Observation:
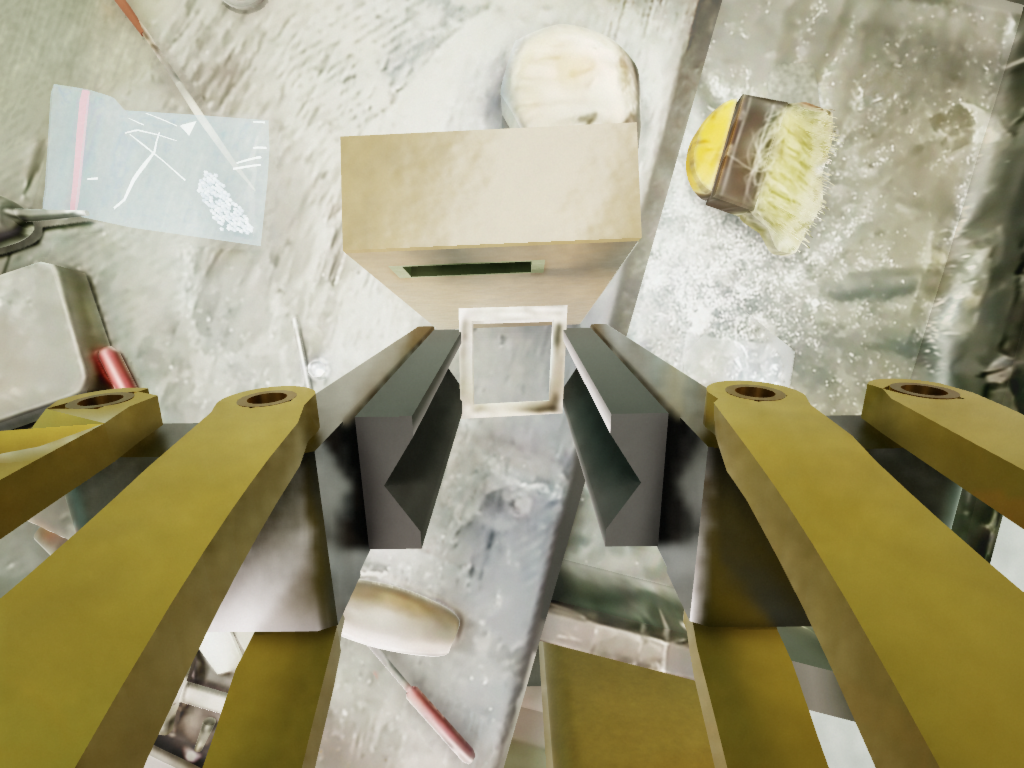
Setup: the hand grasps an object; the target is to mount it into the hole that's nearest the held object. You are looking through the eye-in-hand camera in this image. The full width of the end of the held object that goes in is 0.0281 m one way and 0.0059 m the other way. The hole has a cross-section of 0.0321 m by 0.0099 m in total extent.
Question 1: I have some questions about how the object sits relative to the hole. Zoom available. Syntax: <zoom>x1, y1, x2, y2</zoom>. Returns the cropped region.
<zoom>360, 180, 760, 580</zoom>
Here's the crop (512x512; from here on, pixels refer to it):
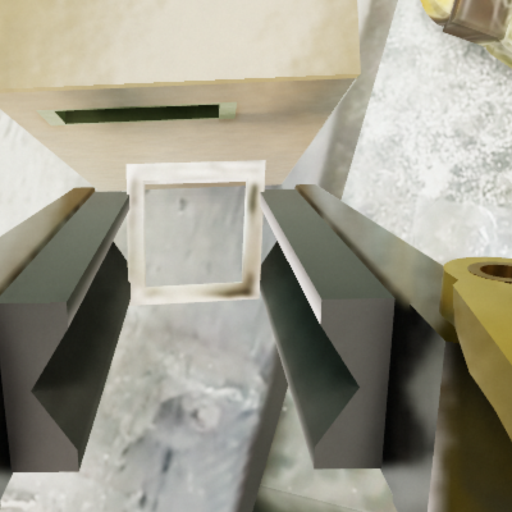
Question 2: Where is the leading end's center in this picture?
[195, 164]
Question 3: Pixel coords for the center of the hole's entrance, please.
[139, 114]
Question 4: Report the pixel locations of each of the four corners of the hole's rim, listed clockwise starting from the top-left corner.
[53, 111], [219, 104], [219, 117], [65, 124]
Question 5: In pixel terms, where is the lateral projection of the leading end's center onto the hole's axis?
[140, 163]
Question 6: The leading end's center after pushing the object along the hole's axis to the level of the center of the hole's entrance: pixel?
[194, 116]
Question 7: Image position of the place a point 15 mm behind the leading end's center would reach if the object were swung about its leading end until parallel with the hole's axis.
[198, 237]
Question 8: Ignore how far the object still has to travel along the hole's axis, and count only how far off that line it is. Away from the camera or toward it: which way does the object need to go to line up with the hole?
toward
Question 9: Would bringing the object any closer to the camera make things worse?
No
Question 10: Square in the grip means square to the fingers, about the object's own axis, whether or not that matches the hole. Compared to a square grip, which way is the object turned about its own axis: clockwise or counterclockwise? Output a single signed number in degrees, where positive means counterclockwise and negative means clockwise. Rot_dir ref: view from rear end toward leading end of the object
-1
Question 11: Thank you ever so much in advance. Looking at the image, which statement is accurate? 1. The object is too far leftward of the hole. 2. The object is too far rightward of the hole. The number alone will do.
2
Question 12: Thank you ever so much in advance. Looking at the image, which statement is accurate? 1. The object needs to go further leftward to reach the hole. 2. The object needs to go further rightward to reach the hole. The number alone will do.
1
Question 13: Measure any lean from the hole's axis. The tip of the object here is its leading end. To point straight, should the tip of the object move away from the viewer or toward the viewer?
away
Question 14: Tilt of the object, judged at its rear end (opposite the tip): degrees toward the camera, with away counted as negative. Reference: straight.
-2°
